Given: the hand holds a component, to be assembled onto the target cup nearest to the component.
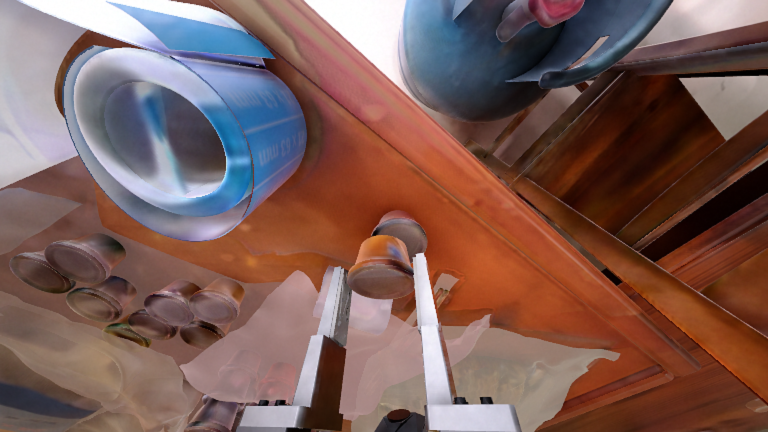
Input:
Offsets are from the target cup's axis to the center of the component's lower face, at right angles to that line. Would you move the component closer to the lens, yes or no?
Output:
No
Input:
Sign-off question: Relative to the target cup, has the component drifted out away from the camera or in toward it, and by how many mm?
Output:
In toward the camera, 6 mm
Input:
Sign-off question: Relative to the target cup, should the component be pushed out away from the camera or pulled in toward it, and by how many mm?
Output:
Out away from the camera, 6 mm
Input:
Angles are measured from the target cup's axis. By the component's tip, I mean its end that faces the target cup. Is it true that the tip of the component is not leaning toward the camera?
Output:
No
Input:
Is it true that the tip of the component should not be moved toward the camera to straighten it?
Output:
Yes
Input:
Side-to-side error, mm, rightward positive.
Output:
-10 mm
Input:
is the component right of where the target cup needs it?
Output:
no
